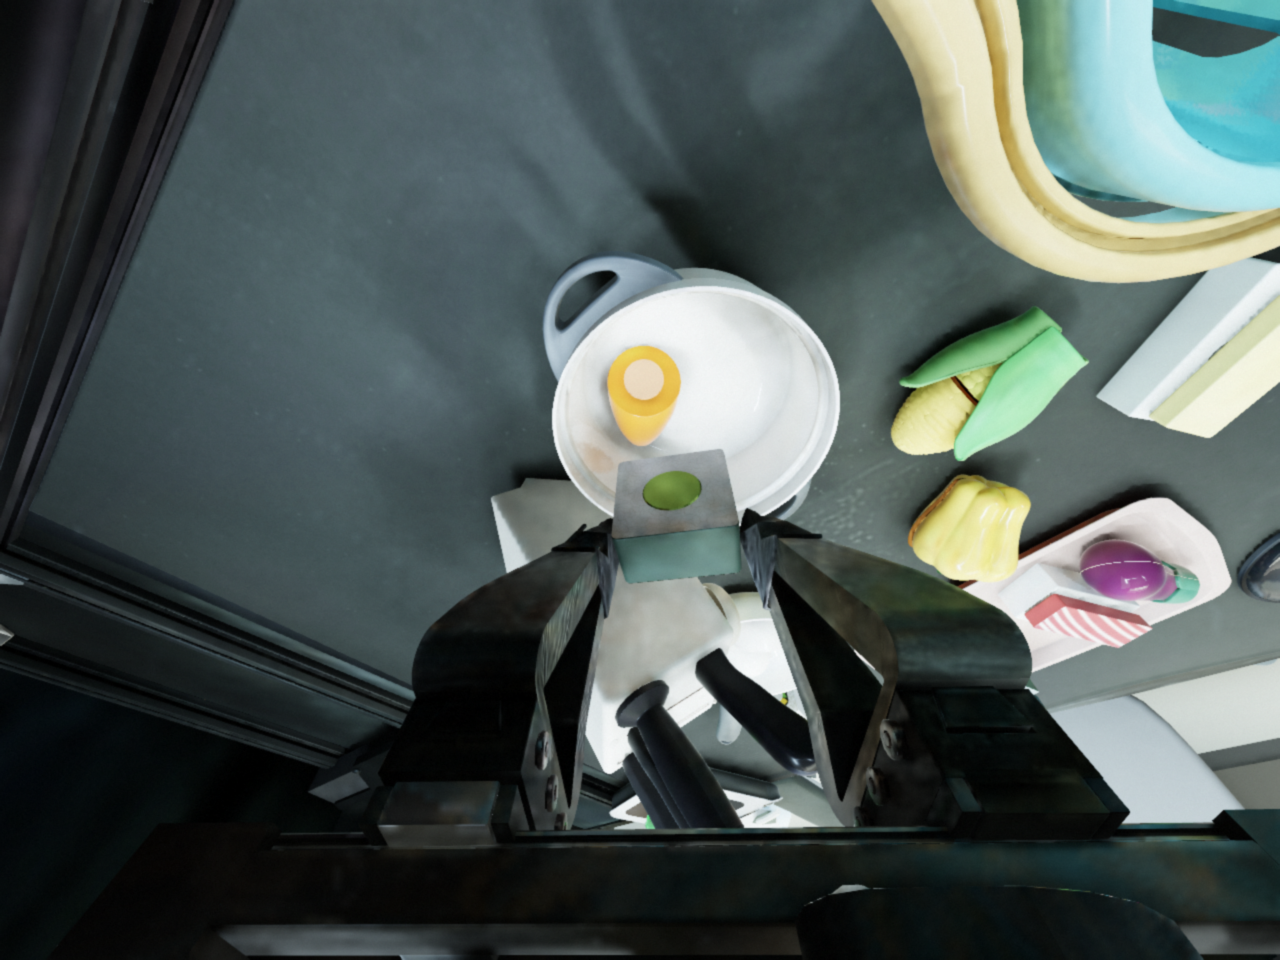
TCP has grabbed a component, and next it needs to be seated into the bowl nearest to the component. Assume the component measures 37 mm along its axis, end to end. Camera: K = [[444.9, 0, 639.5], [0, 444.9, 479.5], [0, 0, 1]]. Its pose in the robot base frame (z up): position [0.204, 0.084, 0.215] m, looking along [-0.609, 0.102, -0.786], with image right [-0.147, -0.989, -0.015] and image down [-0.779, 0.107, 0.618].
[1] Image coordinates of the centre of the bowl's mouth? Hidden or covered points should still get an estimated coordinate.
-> (693, 434)
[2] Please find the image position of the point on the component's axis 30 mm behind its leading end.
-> (677, 539)
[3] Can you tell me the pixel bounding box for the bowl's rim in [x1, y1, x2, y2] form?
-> [556, 290, 836, 532]
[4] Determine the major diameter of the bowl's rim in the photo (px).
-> 280 px
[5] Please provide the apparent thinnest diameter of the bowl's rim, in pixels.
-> 239 px
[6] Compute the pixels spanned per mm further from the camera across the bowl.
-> 2.1
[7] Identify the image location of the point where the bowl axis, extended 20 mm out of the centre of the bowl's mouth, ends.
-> (698, 462)
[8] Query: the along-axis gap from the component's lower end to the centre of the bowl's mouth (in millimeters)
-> 29.5 mm
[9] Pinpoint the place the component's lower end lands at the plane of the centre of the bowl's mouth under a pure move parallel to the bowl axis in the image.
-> (670, 434)
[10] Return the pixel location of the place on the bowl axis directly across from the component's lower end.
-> (700, 478)
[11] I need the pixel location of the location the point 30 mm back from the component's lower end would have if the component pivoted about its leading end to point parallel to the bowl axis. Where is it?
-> (678, 538)
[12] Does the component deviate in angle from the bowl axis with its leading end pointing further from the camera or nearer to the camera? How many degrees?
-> Nearer, 1°
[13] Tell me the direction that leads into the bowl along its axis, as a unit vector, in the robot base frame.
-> [0.00, 0.00, -1.00]
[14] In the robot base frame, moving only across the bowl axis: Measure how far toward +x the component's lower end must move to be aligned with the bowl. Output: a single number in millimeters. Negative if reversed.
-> -1.5
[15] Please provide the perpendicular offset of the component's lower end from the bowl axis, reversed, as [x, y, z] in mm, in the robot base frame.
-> [-1.5, -9.4, 0.0]
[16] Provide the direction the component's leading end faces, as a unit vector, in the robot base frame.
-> [0.02, -0.01, -1.00]
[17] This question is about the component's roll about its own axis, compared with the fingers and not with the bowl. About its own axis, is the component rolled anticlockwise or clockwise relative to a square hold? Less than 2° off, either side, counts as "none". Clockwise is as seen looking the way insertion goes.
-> Anticlockwise
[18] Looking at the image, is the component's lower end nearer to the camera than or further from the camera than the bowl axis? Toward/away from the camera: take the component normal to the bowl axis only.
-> Nearer
